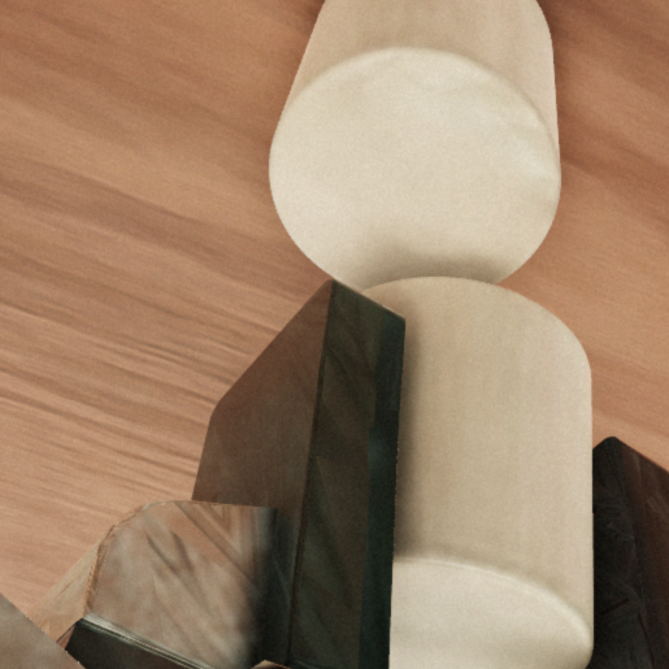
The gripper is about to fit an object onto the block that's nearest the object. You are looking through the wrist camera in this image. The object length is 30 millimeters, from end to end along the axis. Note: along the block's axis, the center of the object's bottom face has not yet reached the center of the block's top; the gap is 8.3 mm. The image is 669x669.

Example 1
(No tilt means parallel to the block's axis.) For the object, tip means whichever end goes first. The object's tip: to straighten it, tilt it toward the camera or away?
Away, by 8°.

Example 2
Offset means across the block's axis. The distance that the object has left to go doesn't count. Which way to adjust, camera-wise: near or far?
Near.

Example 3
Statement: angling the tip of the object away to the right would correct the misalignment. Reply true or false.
false
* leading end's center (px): (449, 374)
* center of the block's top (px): (414, 190)
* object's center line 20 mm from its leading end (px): (431, 542)
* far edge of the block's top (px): (406, 306)
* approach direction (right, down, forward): [0.04, -0.65, 0.76]
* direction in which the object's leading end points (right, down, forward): [0.08, -0.75, 0.65]
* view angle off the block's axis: 31 deg
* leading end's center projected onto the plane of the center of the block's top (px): (452, 323)
